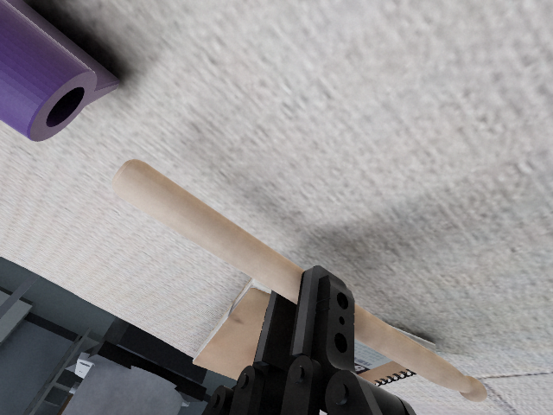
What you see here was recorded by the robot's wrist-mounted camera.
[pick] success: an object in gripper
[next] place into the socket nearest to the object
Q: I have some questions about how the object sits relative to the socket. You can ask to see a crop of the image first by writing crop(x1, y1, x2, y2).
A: crop(0, 10, 280, 290)
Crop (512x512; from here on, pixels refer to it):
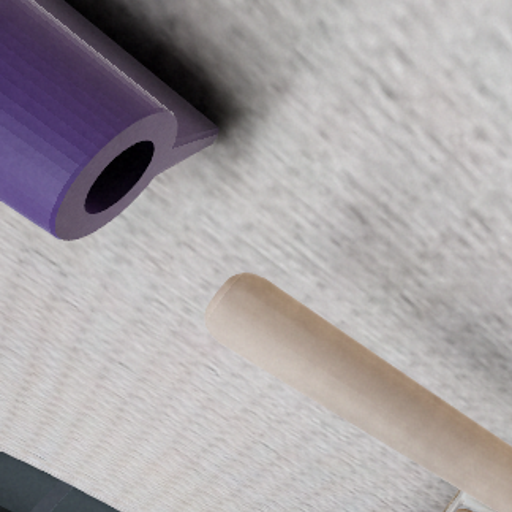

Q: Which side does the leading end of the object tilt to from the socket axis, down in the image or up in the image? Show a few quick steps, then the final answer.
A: Leading end at [218, 294]
50 mm back along its center line: [431, 427]
If it were straight, that would be at [423, 438]
The difference has a component of 13.3 px up in the image
At about 4.6 px/mm, that's 13.3 / 4.6 = 2.9 mm
Its rear end leans asin(2.9 / 50) = 3° that way, so its leading end points down in the image
Final answer: Down

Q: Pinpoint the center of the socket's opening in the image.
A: [120, 177]

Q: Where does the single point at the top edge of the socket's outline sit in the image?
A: [153, 142]

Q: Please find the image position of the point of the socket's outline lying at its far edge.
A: [132, 187]

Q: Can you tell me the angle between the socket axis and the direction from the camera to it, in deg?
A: 73

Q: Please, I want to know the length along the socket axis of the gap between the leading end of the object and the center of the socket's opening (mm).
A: 23.8

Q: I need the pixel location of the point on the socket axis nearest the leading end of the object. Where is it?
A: [241, 266]

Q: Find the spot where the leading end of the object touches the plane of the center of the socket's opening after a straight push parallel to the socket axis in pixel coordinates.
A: [94, 207]
